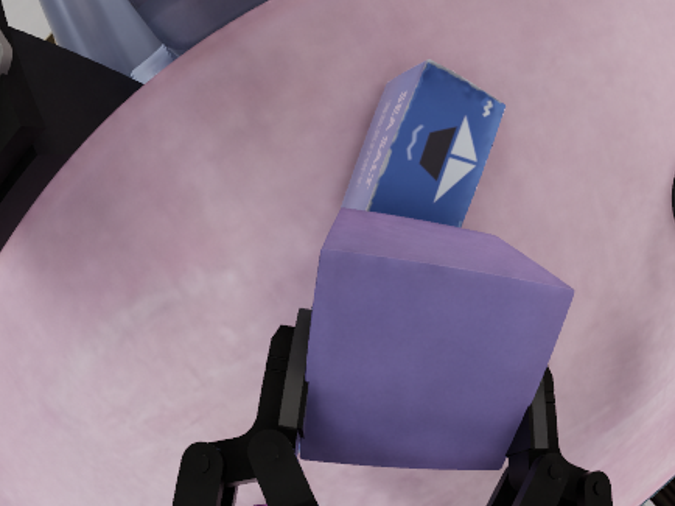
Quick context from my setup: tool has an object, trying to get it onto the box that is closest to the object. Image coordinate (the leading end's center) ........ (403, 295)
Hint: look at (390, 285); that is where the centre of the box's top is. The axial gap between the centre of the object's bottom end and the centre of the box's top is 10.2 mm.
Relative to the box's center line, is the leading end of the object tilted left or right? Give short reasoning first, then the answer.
Leading end at (403, 295)
50 mm back along its center line: (417, 350)
If it were straight, that would be at (439, 343)
The difference has a component of 21.0 px left
At about 2.96 px/mm, that's 21.0 / 2.96 = 7.1 mm
Its back end leans asin(7.1 / 50) = 8° that way, so its leading end points right
=> Right
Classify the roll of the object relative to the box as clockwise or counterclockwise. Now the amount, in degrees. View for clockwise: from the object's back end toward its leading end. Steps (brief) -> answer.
Across its leading end, its midline runs from (326, 284) to (475, 307)
Matched to the box, that would run from (328, 274) to (472, 316)
So it's rolled about 7° counterclockwise
=> 7 degrees counterclockwise
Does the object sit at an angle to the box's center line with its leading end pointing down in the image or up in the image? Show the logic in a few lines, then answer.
Leading end at (403, 295)
50 mm back along its center line: (417, 350)
If it were straight, that would be at (439, 343)
The difference has a component of 5.2 px down in the image
At about 2.74 px/mm, that's 5.2 / 2.74 = 1.9 mm
Its back end leans asin(1.9 / 50) = 2° that way, so its leading end points up in the image
=> Up
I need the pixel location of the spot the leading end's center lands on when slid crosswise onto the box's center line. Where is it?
(395, 292)
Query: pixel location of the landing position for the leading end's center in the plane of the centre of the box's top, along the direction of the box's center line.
(398, 288)
